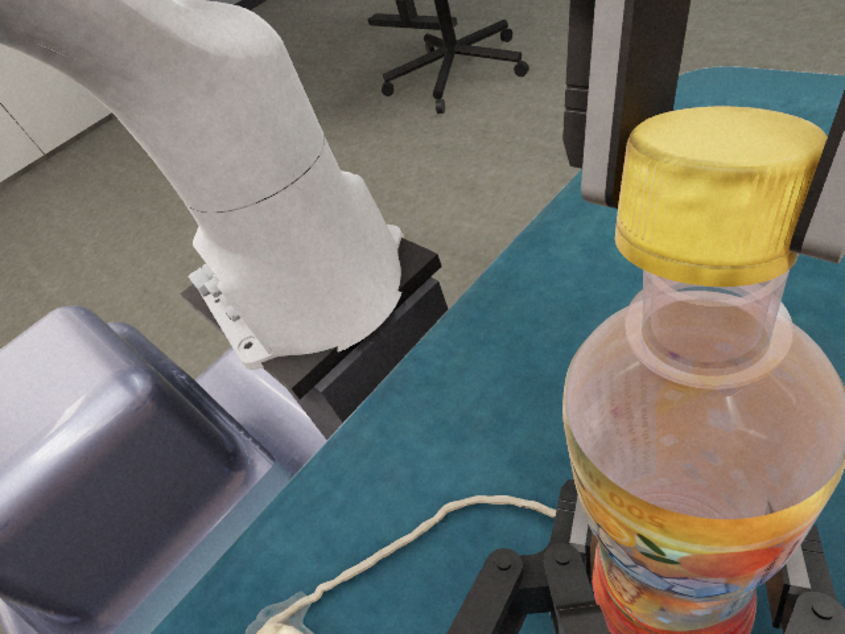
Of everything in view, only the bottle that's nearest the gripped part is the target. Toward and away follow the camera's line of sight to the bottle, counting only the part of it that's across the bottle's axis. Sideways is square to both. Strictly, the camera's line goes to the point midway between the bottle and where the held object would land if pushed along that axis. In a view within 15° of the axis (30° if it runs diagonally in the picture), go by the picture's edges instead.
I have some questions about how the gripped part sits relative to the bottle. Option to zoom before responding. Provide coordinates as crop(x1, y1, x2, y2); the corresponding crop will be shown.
crop(495, 50, 845, 400)
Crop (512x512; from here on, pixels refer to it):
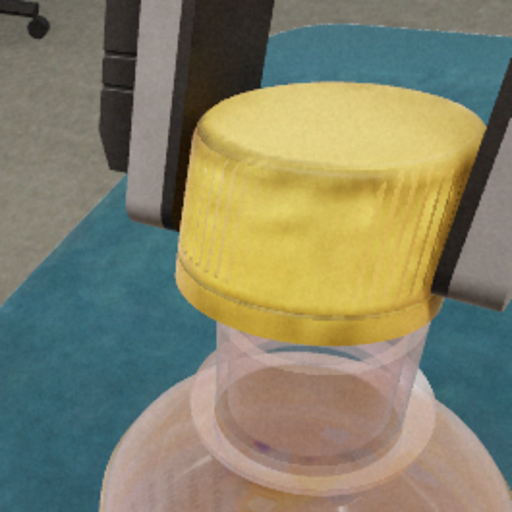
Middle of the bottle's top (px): (319, 303)
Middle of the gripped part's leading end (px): (302, 278)
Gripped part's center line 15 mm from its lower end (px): (326, 164)
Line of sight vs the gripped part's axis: 62°
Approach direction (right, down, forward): [0.26, 0.65, 0.71]
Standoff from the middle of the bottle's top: 6.0 mm
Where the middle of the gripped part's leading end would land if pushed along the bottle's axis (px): (298, 312)
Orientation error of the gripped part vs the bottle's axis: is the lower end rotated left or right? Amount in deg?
4° left
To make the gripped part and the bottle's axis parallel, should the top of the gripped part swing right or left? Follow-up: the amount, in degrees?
4° left
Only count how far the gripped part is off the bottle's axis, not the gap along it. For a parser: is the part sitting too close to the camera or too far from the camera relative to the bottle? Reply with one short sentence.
It is too close to the camera.
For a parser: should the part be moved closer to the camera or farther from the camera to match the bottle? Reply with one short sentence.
It should be moved farther from the camera.
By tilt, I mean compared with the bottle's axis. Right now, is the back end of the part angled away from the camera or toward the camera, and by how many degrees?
Away from the camera, 13 degrees
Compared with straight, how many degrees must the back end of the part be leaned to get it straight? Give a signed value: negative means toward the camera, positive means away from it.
-13°
